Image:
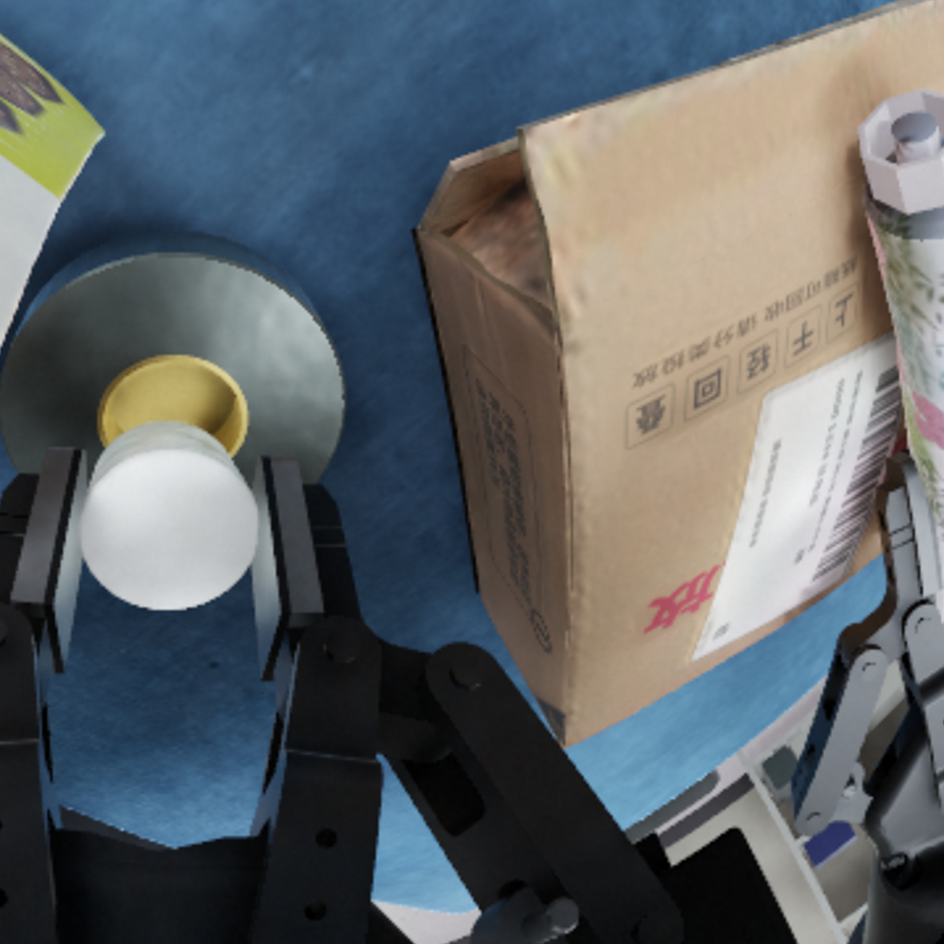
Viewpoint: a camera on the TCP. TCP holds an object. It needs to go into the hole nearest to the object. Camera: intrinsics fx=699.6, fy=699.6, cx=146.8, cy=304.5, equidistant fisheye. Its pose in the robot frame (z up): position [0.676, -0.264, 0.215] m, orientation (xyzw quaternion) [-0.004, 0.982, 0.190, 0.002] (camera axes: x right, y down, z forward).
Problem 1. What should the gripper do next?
Tilt the object's tail end 2° left and 15° farther from the camera, pivoting on its leading end. Shift the object 2 mm right. Then push it straight in.

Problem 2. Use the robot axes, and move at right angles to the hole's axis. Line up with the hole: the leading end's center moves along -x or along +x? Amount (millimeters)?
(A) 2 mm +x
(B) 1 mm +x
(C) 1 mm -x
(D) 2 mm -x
D

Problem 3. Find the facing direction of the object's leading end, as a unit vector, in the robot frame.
[0.03, 0.25, -0.97]

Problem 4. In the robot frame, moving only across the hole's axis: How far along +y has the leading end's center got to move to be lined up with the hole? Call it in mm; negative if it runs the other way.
0

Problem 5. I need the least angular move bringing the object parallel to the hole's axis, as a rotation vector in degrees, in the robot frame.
[-15, 2, 0]

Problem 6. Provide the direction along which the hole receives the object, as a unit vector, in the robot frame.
[0.00, 0.00, -1.00]

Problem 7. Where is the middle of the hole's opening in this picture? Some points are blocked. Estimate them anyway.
(172, 422)

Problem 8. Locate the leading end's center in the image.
(164, 488)

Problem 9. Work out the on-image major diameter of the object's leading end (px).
145

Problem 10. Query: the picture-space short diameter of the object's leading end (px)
132

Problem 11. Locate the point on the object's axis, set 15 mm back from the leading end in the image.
(168, 517)

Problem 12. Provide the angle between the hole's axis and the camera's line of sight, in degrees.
32

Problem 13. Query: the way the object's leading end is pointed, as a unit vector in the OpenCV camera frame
[-0.02, -0.13, 0.99]

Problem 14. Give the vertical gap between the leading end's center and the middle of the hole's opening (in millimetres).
27

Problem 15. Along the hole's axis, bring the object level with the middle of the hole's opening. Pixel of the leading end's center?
(162, 422)

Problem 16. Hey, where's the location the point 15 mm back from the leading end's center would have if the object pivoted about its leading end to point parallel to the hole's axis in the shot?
(165, 533)
